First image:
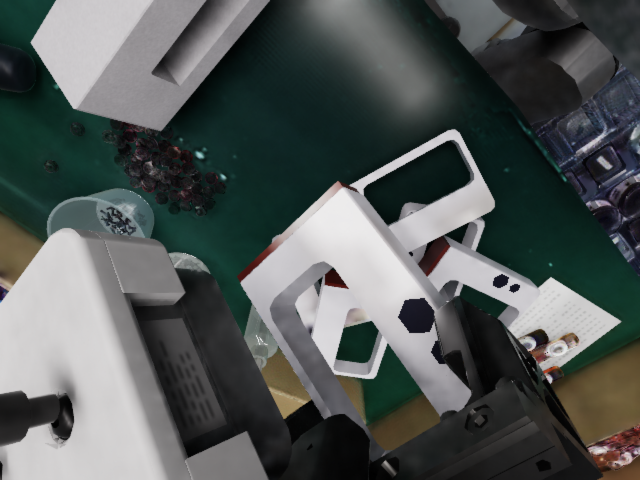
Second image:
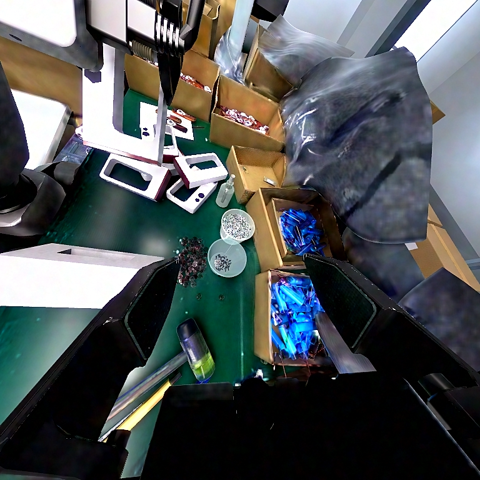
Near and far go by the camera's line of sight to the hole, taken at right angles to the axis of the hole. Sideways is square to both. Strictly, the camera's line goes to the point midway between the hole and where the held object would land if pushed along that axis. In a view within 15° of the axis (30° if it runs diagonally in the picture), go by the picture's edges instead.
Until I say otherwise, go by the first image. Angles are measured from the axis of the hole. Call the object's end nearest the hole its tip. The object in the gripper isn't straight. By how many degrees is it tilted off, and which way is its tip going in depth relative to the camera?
9°, tip away from the camera
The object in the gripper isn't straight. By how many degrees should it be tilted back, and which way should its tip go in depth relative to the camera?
9°, tip toward the camera
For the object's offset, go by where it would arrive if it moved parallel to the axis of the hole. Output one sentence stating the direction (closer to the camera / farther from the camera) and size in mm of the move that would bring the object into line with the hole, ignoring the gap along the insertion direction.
Move it 8.0 mm farther from the camera.
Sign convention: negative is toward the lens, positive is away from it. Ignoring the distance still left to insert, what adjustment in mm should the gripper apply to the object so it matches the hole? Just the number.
8.0
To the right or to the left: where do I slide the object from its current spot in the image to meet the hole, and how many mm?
To the right, 22.7 mm
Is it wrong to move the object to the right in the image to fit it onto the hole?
No
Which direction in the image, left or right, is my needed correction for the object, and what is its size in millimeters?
Right, 22.7 mm
